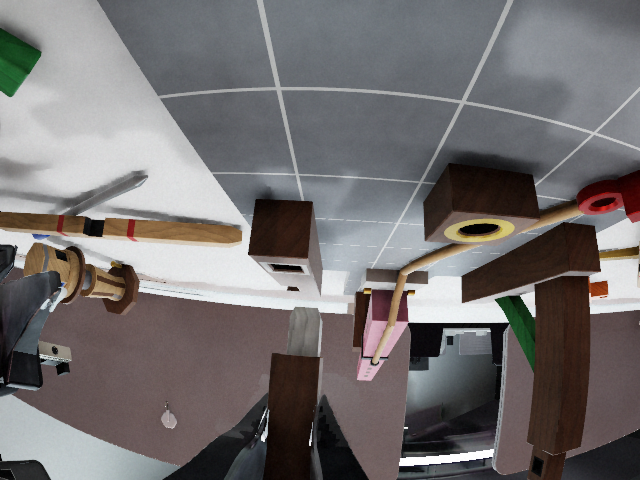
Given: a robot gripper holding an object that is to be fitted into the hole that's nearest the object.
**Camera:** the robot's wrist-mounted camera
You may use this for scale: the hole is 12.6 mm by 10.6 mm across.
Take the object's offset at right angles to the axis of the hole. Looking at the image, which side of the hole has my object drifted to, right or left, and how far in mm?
Right, 8.7 mm
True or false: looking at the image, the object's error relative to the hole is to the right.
True
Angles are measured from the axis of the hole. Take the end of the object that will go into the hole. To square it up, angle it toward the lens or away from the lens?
Toward the lens
